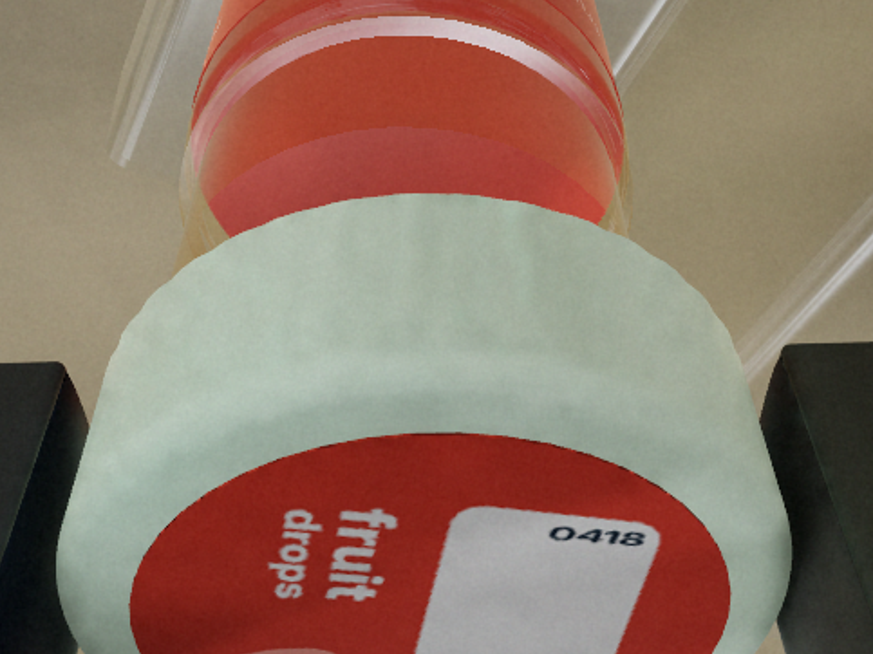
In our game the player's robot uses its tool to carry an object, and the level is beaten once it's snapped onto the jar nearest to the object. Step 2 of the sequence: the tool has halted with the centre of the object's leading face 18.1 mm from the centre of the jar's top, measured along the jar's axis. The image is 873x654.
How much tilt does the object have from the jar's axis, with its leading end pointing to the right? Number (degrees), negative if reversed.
-0.8
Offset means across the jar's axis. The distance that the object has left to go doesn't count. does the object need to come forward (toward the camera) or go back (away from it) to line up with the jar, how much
back, 2.7 mm
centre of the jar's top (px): (407, 323)
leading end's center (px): (428, 444)
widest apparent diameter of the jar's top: 469 px
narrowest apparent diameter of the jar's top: 343 px
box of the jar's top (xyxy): [170, 125, 637, 471]
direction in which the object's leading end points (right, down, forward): [-0.04, -0.64, 0.76]
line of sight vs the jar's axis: 43.7 degrees
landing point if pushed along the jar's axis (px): (429, 303)
